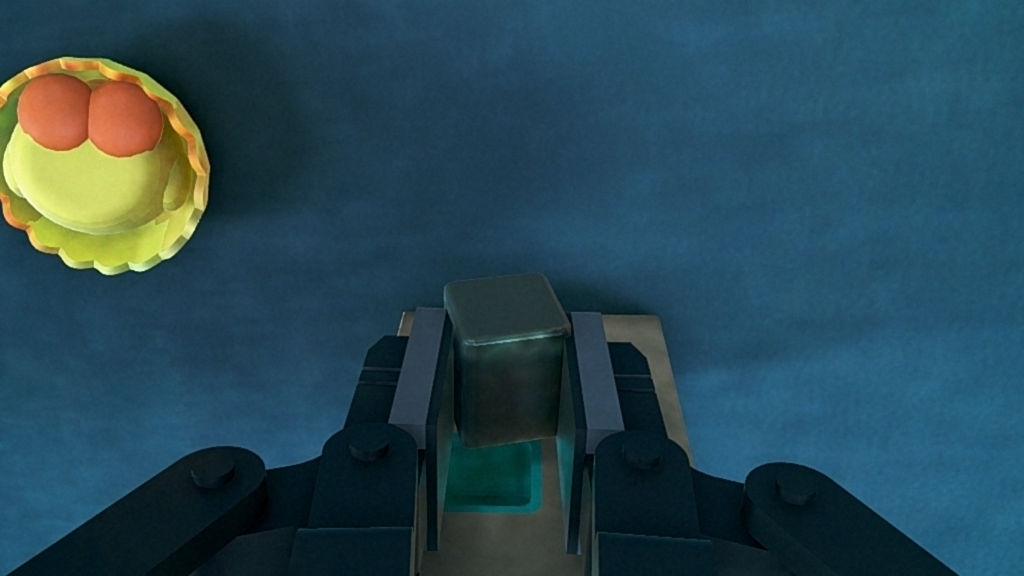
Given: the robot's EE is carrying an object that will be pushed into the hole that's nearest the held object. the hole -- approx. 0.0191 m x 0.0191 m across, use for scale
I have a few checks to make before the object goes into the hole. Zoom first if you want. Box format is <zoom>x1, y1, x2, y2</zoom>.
<zoom>360, 236, 700, 576</zoom>
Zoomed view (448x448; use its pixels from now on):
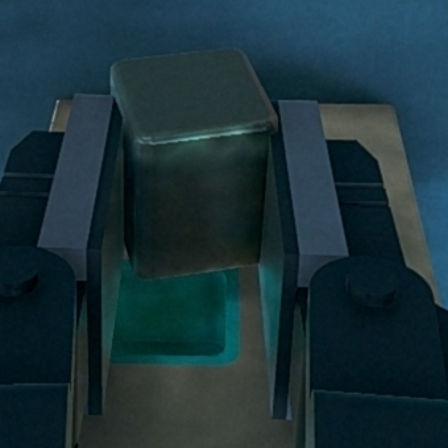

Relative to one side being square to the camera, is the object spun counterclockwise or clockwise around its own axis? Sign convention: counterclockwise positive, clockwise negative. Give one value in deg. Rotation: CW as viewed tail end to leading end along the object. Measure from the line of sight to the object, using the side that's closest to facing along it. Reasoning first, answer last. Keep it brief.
Across its leading end, its midline runs from [121, 240] to [252, 221]
Square to the camera, that would run from [120, 228] to [255, 232]
So it's rolled about 15° counterclockwise
Answer: 15

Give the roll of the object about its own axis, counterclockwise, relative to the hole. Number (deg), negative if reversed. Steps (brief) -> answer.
Across its leading end, its midline runs from [121, 240] to [252, 221]
Matched to the hole, that would run from [120, 228] to [255, 233]
So it's rolled about 15° counterclockwise
Answer: 15

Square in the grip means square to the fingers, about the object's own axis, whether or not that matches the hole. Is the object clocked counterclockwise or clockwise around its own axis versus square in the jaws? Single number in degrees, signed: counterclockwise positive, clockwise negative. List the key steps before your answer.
Across its leading end, its midline runs from [121, 240] to [252, 221]
Square in the fingers, that would run from [120, 228] to [255, 232]
So it's rolled about 15° counterclockwise
Answer: 15

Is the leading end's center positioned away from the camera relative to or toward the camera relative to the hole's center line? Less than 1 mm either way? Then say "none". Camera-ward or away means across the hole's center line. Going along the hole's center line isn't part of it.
none

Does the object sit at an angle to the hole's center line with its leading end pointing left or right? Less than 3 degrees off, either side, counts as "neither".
neither
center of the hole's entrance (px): [156, 308]
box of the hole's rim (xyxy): [80, 266, 226, 356]
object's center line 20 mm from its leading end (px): [191, 108]
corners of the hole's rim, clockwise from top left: [94, 266], [226, 268], [225, 356], [80, 353]
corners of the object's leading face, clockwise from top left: [109, 197], [234, 181], [271, 265], [135, 286]
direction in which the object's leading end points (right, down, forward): [-0.03, 0.84, 0.54]
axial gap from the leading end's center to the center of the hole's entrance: 13.0 mm
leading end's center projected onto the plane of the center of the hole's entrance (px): [187, 308]
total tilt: 6 degrees
